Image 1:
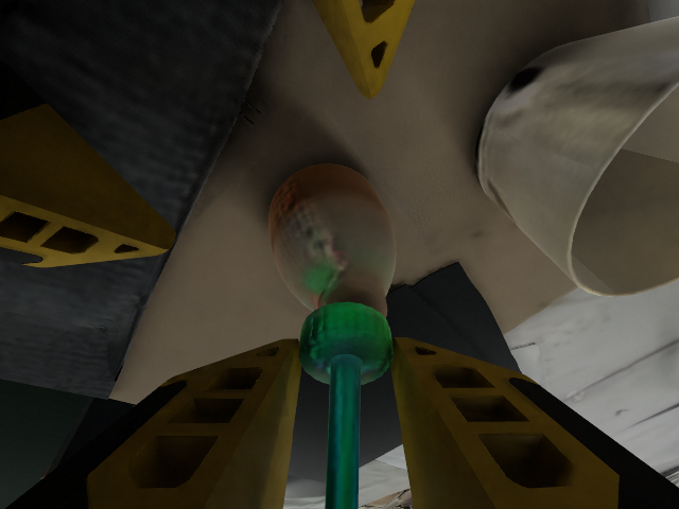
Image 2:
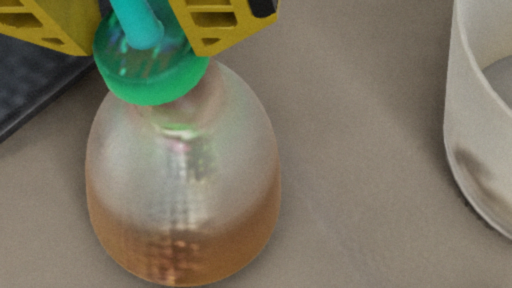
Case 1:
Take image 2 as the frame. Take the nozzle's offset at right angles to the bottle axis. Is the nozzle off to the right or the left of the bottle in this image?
The left
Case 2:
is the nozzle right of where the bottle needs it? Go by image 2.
no
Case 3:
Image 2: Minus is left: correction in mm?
5.6 mm
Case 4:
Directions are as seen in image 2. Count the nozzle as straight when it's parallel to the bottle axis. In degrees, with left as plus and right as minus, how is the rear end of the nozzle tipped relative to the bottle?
+11°
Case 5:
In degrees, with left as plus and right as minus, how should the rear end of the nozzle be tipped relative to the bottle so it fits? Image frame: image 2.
-11°
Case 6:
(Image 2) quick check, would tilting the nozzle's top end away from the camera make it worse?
yes
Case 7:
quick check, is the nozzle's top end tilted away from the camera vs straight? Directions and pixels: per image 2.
yes
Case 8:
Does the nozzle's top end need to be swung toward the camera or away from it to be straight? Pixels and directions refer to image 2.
The top end needs to be swung toward the camera.
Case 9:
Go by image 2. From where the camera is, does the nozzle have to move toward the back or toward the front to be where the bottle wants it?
front
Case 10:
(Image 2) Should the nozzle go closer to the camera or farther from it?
Closer
